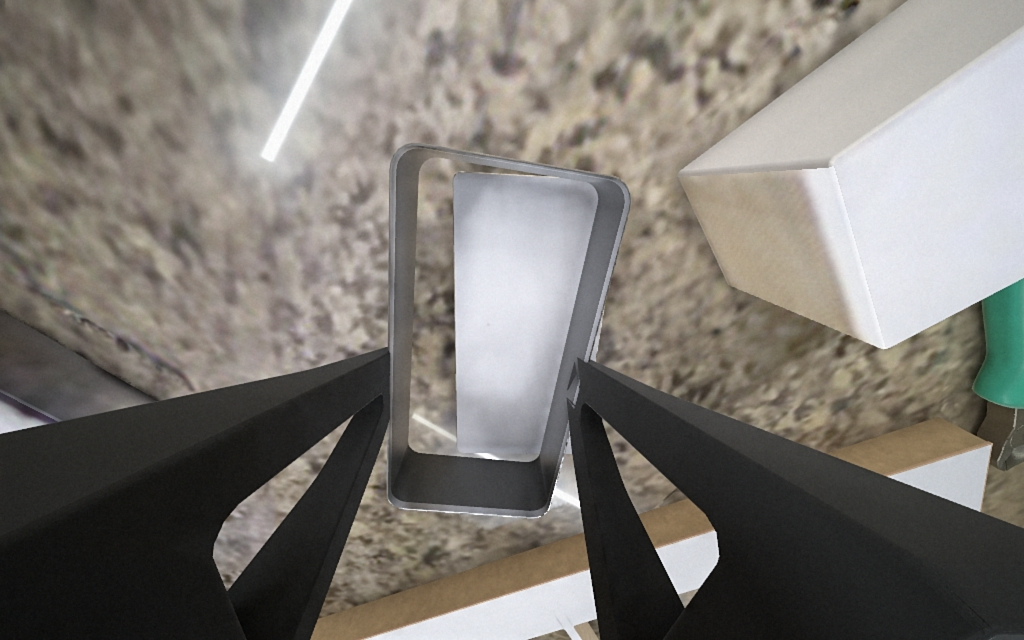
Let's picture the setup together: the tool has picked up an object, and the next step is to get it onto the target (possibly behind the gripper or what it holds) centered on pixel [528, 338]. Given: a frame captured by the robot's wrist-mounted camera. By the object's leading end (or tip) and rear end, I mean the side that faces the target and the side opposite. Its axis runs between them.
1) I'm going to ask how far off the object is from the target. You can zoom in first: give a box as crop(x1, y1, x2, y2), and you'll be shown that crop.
crop(120, 0, 750, 630)
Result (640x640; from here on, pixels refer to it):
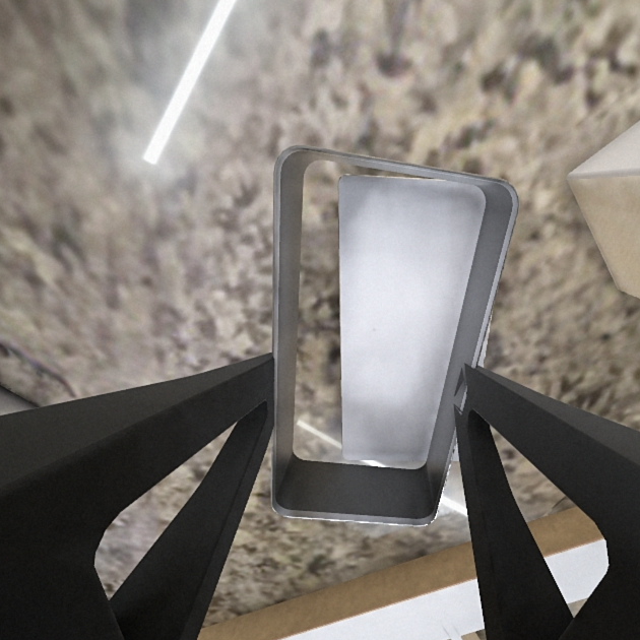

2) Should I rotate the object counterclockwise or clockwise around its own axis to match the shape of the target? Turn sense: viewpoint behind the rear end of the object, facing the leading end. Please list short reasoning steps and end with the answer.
Across its leading end, its midline runs from (294, 334) to (453, 352)
Matched to the target, that would run from (294, 341) to (454, 346)
So it's rolled about 5° clockwise
Final answer: counterclockwise

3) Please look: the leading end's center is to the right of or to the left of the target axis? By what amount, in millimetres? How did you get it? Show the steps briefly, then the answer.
Leading end at (376, 343), target at (414, 343)
Gap along the axis ≈ 2.5 mm
Pushed straight on, it lands at (376, 340)
Its miss has a component of 38.0 px left
Scale that way ≈ 2.99 px/mm
Offset = 38.0 / 2.99 = 12.7 mm
Final answer: left, 12.7 mm

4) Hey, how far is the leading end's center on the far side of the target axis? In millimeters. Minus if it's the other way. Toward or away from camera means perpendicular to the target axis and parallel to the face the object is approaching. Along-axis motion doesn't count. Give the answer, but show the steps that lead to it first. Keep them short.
Leading end at (376, 343), target at (414, 343)
Gap along the axis ≈ 2.5 mm
Pushed straight on, it lands at (376, 340)
Its miss has a component of 6.4 px to the near side
Scale that way ≈ 2.72 px/mm
Offset = 6.4 / 2.72 = 2.4 mm
Final answer: -2.4
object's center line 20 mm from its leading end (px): (374, 375)
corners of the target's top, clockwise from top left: (336, 171), (516, 182), (468, 462), (340, 461)
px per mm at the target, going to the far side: 2.7
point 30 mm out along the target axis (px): (424, 394)
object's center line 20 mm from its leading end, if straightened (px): (374, 375)
